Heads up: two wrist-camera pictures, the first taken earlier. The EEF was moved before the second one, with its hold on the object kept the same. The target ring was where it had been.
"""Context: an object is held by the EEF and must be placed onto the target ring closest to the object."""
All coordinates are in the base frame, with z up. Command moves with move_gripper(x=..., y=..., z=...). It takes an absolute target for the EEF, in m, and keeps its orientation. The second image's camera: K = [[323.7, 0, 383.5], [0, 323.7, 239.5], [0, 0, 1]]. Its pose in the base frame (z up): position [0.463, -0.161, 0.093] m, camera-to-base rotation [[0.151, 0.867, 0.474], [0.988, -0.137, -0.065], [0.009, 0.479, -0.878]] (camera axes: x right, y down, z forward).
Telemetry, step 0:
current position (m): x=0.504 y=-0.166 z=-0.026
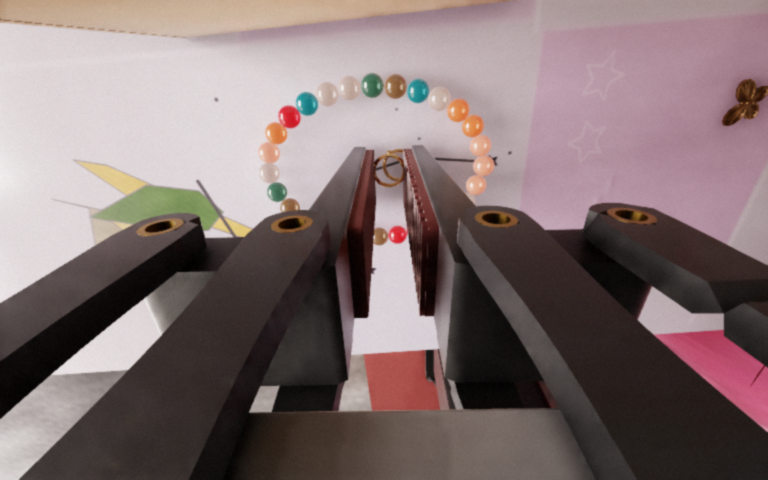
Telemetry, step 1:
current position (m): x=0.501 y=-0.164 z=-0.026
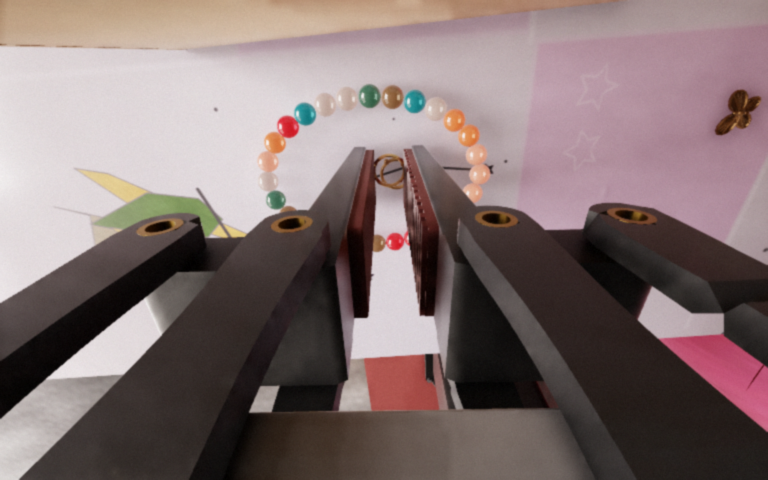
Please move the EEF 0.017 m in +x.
move_gripper(x=0.518, y=-0.164, z=-0.026)
